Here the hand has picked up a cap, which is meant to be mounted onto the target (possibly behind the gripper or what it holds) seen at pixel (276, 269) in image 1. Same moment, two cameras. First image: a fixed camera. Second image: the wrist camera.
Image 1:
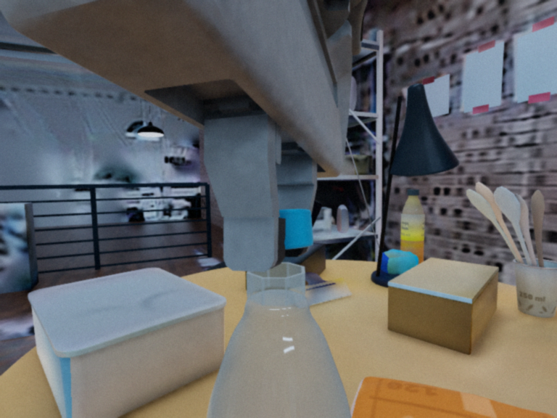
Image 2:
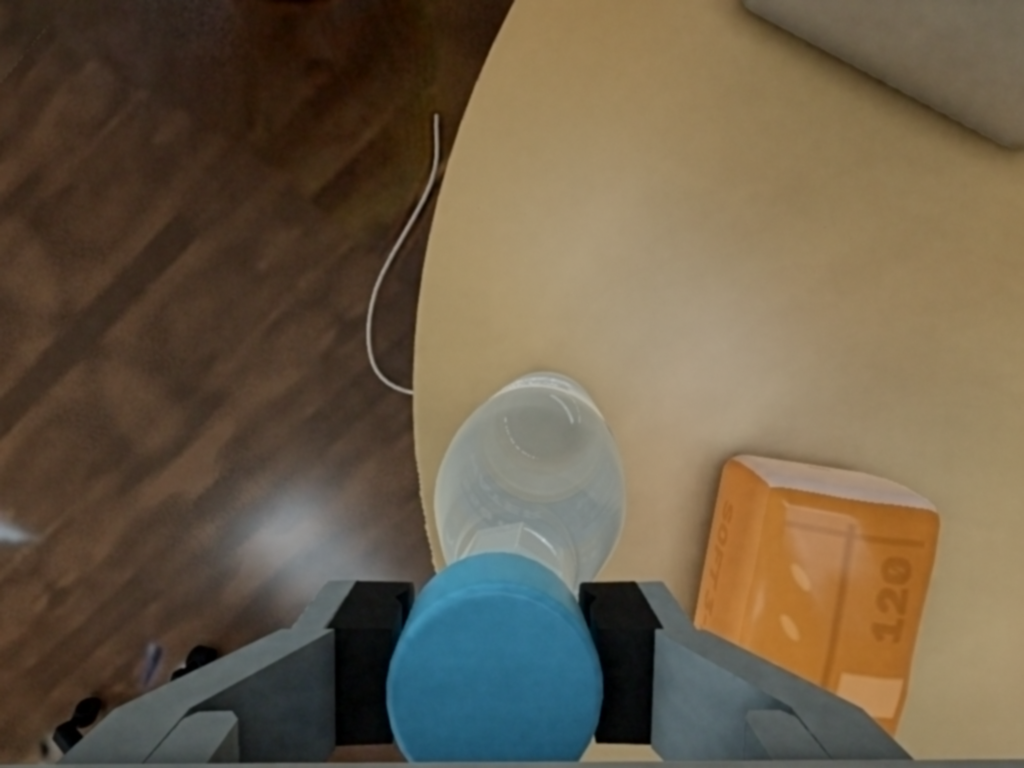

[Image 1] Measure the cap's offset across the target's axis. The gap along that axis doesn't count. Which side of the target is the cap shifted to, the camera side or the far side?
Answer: The camera side, 1 mm.
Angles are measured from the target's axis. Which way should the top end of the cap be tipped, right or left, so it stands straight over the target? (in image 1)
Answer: It should be tipped right.
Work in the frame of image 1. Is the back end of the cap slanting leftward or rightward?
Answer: It slants leftward.
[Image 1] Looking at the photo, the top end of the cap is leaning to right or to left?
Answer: left
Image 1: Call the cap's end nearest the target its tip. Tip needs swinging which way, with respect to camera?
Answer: Away from the camera.
